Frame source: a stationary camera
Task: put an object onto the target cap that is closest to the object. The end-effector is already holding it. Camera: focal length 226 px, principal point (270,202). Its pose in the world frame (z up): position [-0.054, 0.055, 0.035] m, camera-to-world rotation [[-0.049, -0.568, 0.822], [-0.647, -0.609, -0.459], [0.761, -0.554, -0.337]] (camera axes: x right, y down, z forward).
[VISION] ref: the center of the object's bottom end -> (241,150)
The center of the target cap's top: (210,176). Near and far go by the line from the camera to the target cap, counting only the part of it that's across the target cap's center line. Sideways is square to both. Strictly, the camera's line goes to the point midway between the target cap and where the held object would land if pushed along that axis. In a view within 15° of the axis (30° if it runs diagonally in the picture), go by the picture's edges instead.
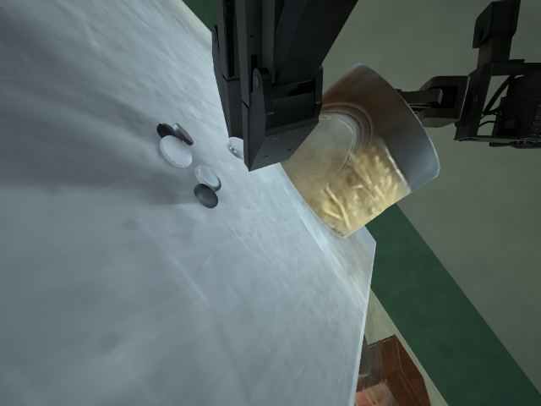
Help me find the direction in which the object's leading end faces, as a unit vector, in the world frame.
[0.10, -0.30, -0.95]
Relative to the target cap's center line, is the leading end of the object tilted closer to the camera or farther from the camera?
Farther
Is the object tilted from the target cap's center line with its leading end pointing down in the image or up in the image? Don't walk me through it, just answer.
Down
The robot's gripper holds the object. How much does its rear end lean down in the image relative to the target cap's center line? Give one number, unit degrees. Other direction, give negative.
-15
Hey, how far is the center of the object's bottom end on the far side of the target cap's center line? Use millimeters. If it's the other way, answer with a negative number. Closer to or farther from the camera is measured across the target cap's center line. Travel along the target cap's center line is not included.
0.7
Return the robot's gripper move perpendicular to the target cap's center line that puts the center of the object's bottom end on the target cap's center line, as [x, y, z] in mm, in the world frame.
[-0.5, 0.7, 0.0]
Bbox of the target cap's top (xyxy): [197, 164, 222, 189]
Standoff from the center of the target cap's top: 25.9 mm
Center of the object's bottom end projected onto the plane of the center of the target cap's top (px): (211,177)
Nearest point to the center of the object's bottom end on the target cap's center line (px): (240,150)
